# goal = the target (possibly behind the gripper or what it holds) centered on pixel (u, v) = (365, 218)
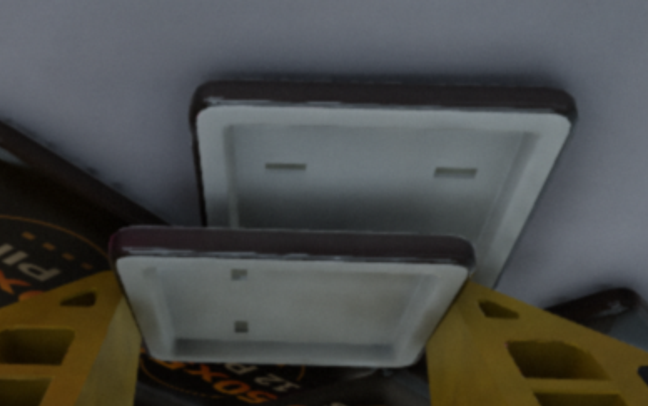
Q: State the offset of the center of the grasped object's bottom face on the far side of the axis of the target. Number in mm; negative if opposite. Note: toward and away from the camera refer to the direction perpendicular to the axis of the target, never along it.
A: 12
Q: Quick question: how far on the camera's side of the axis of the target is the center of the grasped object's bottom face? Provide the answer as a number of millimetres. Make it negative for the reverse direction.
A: -12
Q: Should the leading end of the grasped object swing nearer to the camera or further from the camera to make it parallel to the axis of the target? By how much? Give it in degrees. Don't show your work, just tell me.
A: 7 degrees further
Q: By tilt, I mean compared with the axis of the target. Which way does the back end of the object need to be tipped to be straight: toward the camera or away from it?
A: The back end needs to be tipped toward the camera.
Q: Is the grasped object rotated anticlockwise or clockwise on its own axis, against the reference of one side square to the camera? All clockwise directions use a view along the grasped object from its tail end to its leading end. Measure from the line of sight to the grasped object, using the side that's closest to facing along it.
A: clockwise
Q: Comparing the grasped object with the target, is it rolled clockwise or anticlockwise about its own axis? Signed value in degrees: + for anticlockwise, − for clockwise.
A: -1
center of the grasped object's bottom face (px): (286,285)
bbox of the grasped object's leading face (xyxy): [121, 216, 465, 334]
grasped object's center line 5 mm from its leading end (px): (286,313)
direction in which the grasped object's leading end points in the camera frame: [0.02, -0.93, 0.36]
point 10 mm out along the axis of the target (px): (367,275)
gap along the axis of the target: 5 mm
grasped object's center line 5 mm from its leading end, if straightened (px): (286,312)
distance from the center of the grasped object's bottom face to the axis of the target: 17 mm
